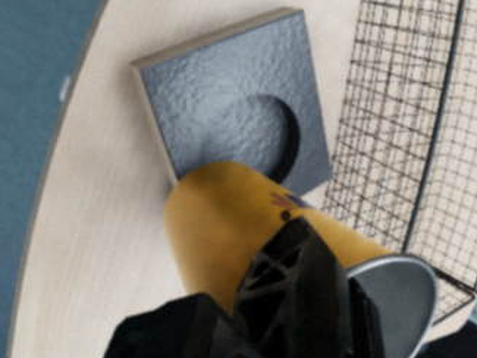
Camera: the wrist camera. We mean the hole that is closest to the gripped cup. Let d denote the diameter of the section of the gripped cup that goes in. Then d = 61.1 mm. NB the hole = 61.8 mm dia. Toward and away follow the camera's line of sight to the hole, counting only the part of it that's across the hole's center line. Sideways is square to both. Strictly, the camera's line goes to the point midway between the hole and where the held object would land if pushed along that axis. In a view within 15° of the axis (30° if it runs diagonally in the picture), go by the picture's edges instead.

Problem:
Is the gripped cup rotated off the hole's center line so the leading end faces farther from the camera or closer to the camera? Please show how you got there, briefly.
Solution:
If it were straight, the gripped cup would be seen about 40° from end-on
It's seen about 36° from end-on
Its rear end leans 40 - 36 = 4° closer to the camera, so its leading end points farther from the camera
Final answer: farther
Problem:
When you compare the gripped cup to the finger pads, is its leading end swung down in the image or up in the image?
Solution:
up
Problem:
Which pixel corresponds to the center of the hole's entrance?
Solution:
(252, 150)
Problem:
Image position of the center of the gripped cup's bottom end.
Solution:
(216, 211)
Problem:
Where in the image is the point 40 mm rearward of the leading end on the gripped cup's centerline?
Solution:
(250, 252)
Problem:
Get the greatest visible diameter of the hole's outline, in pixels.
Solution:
117 px
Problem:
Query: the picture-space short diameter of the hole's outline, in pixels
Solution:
93 px
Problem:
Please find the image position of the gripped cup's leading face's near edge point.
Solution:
(177, 180)
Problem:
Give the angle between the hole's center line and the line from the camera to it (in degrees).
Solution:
38°
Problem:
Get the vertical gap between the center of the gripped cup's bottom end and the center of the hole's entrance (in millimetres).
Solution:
3.8 mm
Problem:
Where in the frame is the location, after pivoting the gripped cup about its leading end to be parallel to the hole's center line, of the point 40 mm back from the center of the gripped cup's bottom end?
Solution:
(256, 251)
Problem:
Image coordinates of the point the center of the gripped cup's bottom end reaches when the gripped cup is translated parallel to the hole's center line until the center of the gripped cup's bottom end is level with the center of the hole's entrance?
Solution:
(213, 208)
